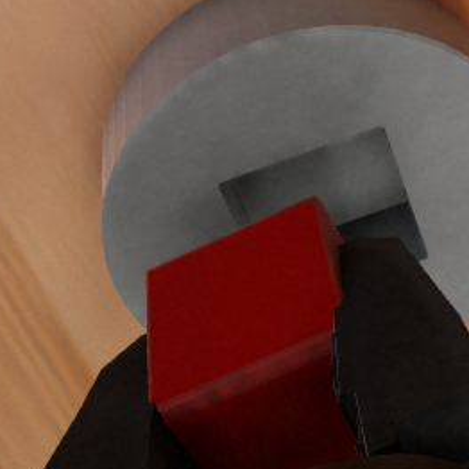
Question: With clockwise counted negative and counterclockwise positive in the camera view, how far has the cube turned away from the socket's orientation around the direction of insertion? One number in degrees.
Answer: +6°
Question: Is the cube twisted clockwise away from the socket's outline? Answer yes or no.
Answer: No
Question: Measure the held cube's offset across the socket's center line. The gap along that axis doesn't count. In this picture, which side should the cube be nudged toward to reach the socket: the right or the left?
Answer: It should be nudged toward the right.
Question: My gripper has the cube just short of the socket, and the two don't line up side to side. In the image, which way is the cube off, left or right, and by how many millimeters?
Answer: Left, 11.9 mm
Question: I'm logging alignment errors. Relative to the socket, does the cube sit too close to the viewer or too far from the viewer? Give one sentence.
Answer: It sits too close to the viewer.
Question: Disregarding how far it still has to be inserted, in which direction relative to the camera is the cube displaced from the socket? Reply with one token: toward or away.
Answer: toward
